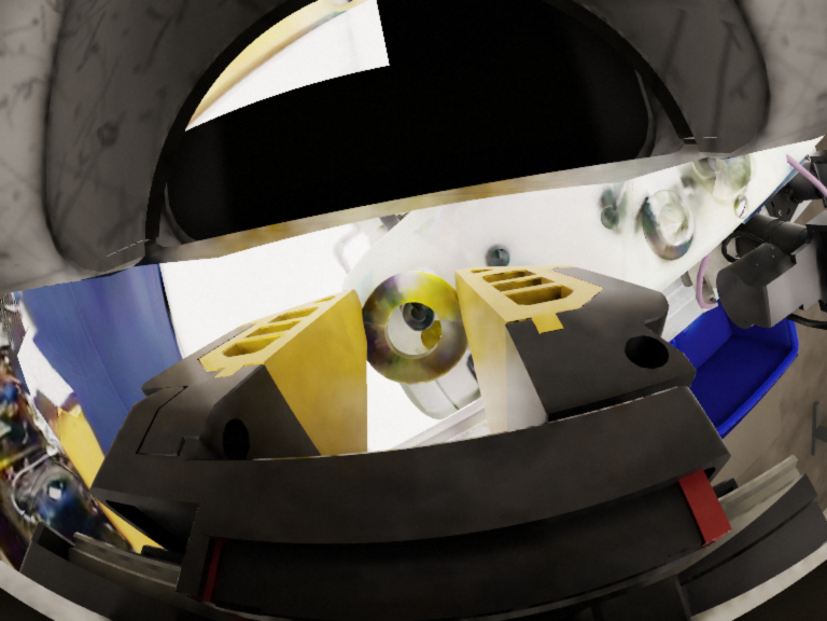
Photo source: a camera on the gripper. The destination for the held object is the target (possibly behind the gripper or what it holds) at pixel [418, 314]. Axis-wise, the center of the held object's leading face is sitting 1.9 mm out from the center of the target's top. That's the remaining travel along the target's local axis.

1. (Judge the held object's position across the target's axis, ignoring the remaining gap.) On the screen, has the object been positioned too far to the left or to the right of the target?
It has been positioned too far to the left.
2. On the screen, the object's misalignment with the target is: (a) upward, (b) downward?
(b) downward
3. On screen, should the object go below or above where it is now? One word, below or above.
above
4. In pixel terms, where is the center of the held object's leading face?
(413, 327)
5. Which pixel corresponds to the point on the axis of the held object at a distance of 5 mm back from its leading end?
(412, 330)
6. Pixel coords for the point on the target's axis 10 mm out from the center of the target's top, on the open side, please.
(417, 319)
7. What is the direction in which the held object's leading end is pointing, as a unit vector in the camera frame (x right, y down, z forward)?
[0.05, -0.16, 0.99]
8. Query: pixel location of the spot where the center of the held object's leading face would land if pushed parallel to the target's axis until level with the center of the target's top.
(413, 326)
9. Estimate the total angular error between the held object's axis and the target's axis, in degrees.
2.2
